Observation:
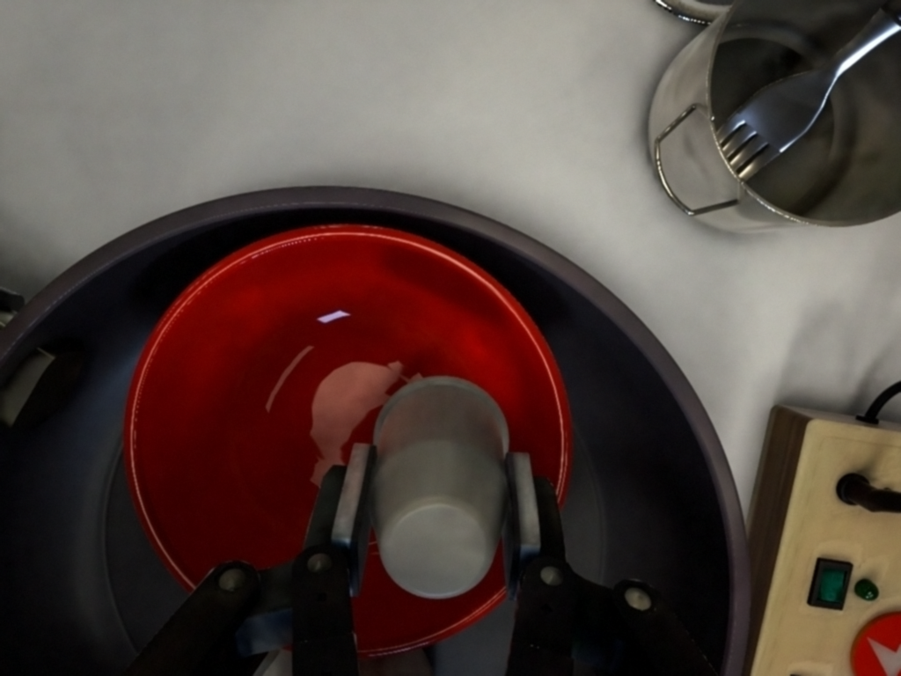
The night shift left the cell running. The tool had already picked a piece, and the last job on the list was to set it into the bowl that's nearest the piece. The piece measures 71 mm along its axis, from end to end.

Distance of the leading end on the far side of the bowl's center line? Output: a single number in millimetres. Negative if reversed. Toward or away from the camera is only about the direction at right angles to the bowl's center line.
-15
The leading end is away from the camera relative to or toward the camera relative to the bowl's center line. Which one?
toward
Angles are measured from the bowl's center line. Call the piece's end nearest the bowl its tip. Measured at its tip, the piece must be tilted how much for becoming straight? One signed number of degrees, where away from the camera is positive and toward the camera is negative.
+6.7°
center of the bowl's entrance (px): x=349, y=450
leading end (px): x=441, y=438
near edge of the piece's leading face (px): x=458, y=376
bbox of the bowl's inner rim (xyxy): [136, 238, 558, 649]
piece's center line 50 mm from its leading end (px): x=438, y=509
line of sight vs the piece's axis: 21.9°
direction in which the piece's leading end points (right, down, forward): [0.00, -0.22, 0.98]
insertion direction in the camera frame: [-0.02, -0.11, 0.99]
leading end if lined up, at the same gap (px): x=345, y=458
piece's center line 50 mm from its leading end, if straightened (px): x=442, y=488
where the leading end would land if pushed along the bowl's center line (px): x=441, y=431
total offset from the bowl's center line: 34 mm
